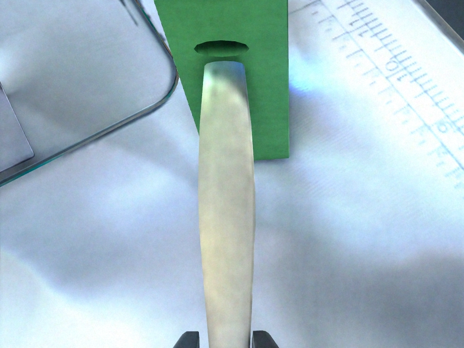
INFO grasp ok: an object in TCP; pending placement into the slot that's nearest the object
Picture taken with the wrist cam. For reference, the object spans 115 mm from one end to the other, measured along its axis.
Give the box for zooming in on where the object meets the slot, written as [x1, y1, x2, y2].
[120, 20, 320, 220]
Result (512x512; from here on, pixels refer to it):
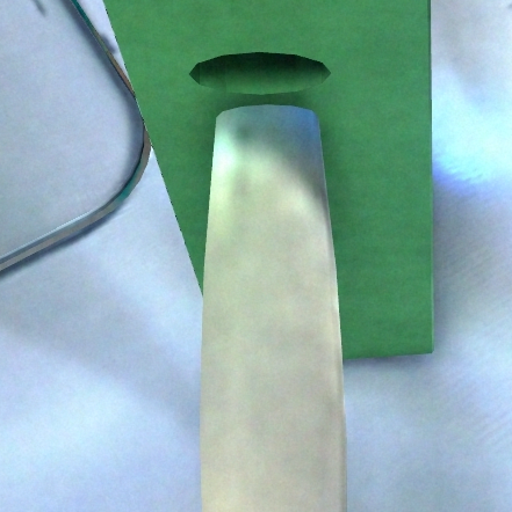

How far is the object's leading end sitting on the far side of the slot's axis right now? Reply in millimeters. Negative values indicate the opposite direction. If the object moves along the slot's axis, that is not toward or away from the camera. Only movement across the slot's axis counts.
3.3

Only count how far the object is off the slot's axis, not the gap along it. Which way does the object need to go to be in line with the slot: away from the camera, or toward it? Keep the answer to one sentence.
It needs to go toward the camera.

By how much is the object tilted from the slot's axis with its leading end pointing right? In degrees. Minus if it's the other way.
0
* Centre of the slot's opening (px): (260, 73)
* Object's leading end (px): (267, 116)
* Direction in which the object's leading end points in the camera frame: [-0.02, -0.91, 0.41]
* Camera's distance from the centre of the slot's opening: 13.6 cm
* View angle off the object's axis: 54°

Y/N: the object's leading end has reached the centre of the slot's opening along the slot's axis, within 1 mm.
No
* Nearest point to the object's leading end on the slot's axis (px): (260, 96)
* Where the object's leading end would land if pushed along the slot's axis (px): (266, 94)
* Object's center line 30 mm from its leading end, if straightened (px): (274, 394)
